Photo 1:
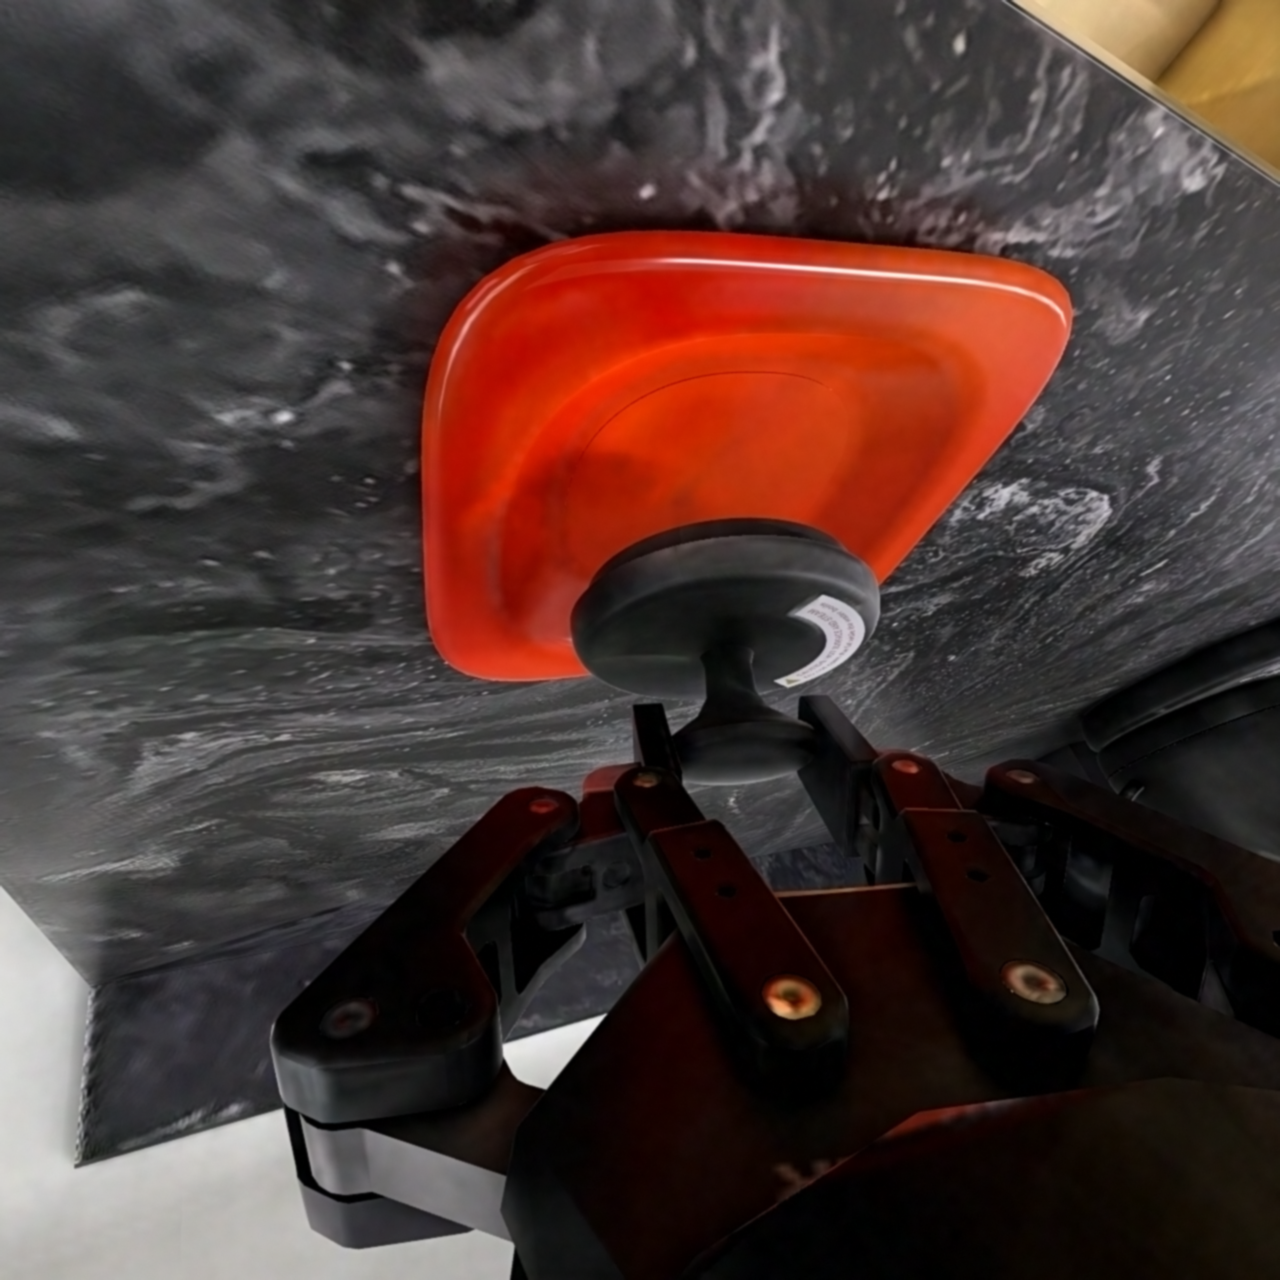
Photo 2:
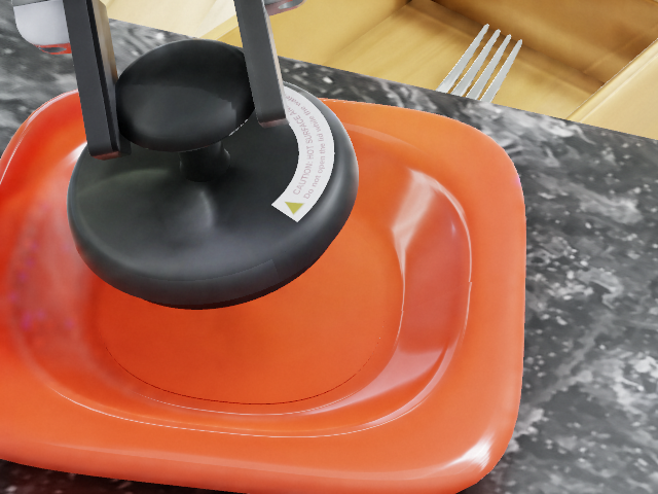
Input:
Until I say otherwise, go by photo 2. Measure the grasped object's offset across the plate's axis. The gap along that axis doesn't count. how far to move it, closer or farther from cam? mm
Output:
farther, 1.3 mm
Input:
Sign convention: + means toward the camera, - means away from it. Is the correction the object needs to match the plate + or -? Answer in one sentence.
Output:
The correction is -.
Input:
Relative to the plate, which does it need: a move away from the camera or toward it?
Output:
away
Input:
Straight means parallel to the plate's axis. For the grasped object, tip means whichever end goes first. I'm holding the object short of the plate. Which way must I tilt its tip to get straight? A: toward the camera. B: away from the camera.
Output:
A
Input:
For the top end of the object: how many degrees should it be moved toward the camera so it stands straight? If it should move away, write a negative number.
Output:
-5.0°
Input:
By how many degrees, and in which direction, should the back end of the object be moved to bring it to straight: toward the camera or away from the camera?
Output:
5.0°, away from the camera
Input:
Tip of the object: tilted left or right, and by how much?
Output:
Right by 11.2°
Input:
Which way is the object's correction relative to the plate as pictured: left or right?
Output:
Right
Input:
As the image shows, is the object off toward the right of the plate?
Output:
No
